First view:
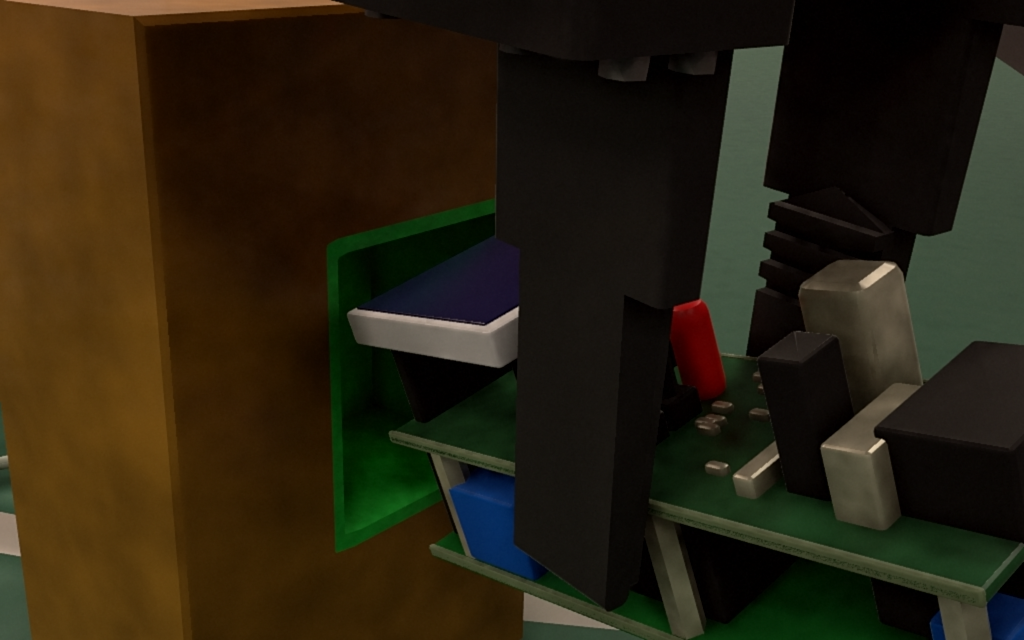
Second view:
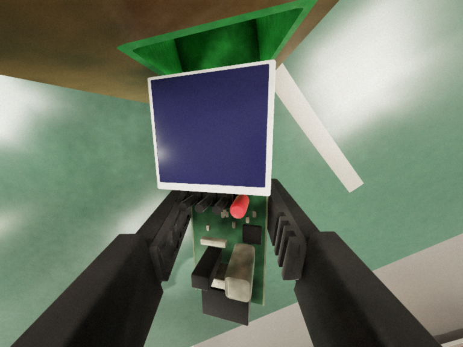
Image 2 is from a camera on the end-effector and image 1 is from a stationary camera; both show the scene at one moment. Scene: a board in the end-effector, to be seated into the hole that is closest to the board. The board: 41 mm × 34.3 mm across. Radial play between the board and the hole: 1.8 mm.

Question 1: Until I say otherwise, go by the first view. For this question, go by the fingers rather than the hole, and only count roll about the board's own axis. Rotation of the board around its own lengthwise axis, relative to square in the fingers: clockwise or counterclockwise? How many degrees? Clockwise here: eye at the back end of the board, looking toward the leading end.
counterclockwise, 14 degrees
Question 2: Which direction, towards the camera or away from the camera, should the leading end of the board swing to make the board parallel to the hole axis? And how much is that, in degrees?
towards, 15 degrees
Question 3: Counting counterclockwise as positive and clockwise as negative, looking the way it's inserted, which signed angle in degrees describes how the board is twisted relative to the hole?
13°
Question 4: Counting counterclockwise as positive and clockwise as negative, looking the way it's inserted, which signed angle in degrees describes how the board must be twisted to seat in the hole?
-13°
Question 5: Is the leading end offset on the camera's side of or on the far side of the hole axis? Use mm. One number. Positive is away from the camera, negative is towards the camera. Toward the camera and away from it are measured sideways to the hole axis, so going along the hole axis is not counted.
0
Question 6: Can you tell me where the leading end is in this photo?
x=476, y=384
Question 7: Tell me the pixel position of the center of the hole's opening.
x=430, y=367
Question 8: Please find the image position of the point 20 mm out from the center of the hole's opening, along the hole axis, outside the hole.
x=529, y=400
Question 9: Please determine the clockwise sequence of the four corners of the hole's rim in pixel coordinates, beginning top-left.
x=337, y=255, x=509, y=208, x=503, y=455, x=345, y=537
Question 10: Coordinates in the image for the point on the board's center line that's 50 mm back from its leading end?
x=734, y=435
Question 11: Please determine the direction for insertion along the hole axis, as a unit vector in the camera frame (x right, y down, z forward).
[-0.78, -0.23, 0.59]
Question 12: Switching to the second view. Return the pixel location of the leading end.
x=225, y=96
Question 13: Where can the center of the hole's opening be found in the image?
x=221, y=65
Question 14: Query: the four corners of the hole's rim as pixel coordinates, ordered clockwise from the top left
x=130, y=49, x=305, y=6, x=261, y=73, x=187, y=89
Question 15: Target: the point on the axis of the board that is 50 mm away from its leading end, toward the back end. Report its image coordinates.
x=227, y=218
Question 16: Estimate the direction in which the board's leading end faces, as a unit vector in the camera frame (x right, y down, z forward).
[-0.01, -0.99, -0.16]
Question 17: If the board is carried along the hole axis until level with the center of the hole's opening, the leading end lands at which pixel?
x=220, y=66
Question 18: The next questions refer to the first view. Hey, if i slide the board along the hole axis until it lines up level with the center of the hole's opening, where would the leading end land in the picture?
x=428, y=368
